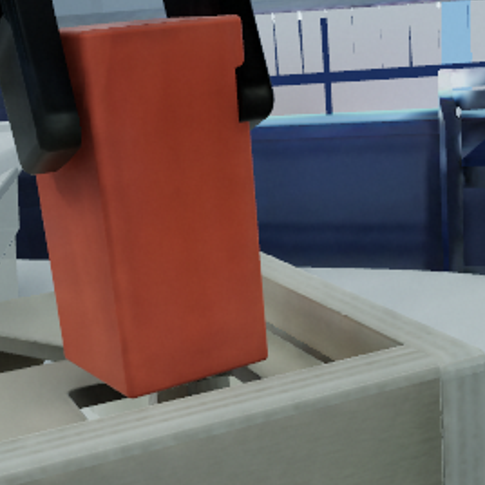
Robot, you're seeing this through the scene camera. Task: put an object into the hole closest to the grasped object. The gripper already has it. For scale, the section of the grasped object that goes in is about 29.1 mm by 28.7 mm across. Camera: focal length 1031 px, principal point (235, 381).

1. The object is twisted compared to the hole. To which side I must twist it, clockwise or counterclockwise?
Clockwise
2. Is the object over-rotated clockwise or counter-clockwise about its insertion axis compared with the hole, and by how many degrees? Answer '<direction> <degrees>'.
counter-clockwise 9
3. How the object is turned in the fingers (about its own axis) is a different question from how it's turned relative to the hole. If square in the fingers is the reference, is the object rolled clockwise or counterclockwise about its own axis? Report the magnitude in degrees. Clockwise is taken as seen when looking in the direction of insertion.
7° counterclockwise
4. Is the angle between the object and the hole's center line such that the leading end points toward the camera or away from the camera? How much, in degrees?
0°
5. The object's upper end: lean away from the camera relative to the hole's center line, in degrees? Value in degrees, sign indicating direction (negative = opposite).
0
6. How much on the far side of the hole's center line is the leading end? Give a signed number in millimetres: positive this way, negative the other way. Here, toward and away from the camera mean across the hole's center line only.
4
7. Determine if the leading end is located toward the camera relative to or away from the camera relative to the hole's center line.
away
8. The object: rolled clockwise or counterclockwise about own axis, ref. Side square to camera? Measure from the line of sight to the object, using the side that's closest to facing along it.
counterclockwise
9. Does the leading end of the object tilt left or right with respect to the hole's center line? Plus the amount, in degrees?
1° left
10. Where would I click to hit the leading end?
(164, 360)
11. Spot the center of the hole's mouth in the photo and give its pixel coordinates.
(178, 398)
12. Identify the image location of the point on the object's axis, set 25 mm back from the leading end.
(149, 230)
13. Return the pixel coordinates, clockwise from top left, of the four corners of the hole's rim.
(65, 391), (228, 354), (303, 406), (115, 453)
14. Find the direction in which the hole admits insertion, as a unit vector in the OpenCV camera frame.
[0.10, 0.93, 0.35]
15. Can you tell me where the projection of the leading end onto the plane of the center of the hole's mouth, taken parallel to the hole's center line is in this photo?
(168, 392)
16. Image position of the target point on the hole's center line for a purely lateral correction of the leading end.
(174, 366)
